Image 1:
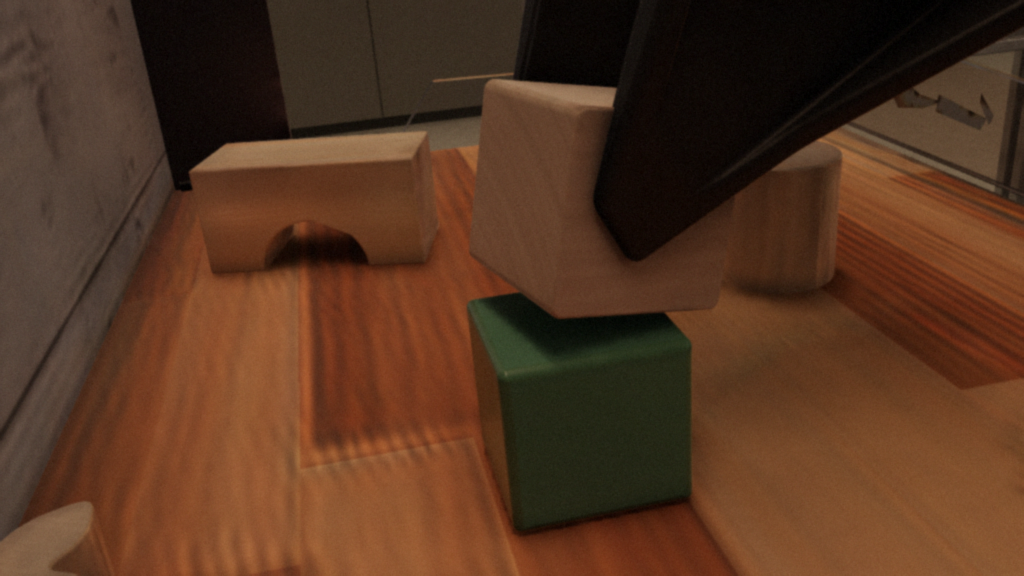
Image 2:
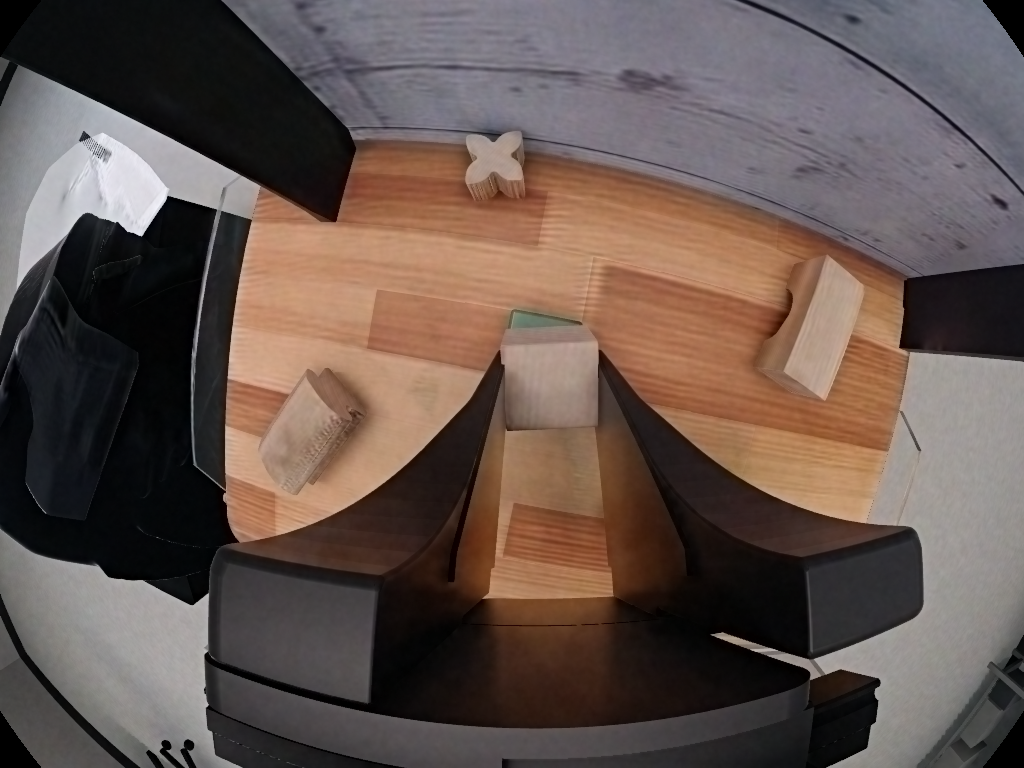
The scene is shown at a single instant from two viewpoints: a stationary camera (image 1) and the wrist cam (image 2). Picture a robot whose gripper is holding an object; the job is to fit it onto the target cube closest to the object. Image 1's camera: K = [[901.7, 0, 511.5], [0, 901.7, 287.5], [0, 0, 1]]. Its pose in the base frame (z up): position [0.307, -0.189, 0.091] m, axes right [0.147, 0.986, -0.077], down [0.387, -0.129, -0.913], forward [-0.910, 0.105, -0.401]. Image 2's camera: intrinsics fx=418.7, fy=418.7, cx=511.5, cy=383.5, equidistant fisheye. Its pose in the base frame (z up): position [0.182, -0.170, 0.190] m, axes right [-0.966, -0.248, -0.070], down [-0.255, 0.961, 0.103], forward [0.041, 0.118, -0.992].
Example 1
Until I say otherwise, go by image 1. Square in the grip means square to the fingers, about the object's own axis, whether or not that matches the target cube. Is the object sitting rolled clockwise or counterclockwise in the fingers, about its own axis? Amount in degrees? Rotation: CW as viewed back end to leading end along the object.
2° counterclockwise
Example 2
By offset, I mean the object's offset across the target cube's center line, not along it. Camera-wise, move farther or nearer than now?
Nearer
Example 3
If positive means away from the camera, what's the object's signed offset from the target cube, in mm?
+4 mm
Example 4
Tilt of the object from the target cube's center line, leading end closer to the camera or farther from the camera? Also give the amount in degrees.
7° closer
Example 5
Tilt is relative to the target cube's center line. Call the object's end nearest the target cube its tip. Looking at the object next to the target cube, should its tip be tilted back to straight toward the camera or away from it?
Its tip should be tilted back away from the camera.
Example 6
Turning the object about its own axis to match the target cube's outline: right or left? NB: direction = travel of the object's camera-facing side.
left
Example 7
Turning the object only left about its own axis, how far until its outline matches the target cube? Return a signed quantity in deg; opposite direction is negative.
+13
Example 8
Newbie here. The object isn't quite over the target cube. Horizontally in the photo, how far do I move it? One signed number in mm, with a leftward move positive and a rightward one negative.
+3 mm
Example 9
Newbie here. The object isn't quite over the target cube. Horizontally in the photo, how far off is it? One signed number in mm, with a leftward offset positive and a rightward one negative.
-3 mm
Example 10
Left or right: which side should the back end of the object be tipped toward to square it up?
Left
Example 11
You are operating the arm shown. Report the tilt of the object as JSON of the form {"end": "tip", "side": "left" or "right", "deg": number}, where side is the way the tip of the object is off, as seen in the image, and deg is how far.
{"end": "tip", "side": "left", "deg": 10}
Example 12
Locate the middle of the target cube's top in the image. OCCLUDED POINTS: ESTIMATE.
(571, 317)
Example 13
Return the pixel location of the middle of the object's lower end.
(587, 283)
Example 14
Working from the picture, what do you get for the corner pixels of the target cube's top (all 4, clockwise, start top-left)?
(463, 297), (631, 271), (696, 341), (497, 376)
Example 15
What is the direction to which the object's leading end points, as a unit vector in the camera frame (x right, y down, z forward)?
[-0.11, 0.95, 0.30]
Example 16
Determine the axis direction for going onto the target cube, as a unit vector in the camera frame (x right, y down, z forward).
[0.08, 0.91, 0.40]
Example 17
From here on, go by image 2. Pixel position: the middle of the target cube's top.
(540, 352)
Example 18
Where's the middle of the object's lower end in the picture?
(547, 364)
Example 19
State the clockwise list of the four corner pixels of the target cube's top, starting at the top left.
(511, 307), (584, 321), (569, 397), (497, 383)
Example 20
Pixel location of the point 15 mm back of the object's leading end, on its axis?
(549, 376)
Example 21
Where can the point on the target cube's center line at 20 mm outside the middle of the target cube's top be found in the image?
(540, 354)
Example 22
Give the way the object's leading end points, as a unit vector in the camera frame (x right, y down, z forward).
[0.04, -0.31, 0.95]
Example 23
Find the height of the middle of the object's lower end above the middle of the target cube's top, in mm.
4
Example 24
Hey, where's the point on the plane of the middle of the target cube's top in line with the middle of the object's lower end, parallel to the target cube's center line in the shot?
(547, 364)
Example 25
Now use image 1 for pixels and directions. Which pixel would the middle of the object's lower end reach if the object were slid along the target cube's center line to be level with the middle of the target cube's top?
(588, 305)
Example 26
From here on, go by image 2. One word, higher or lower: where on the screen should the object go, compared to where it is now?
higher
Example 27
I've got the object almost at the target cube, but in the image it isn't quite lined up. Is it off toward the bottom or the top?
bottom
